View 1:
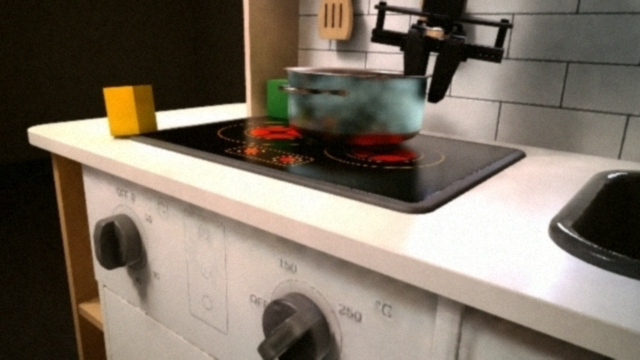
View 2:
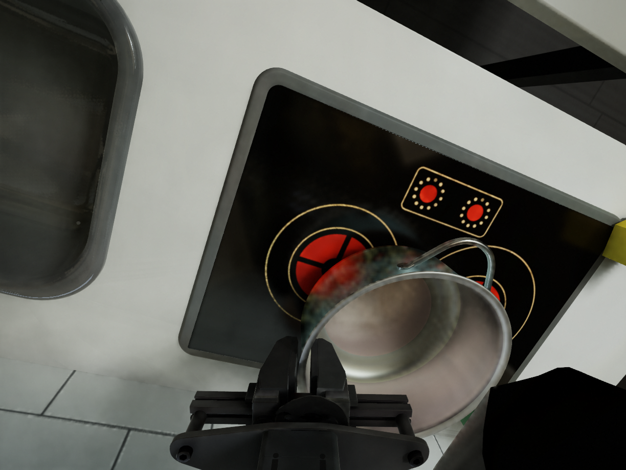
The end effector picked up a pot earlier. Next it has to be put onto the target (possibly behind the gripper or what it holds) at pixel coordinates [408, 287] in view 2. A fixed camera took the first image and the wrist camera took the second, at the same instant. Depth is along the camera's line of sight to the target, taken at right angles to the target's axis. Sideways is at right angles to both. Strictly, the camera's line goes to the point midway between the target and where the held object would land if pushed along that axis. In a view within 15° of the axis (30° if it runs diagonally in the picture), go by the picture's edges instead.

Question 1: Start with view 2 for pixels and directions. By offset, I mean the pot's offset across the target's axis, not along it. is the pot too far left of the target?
yes
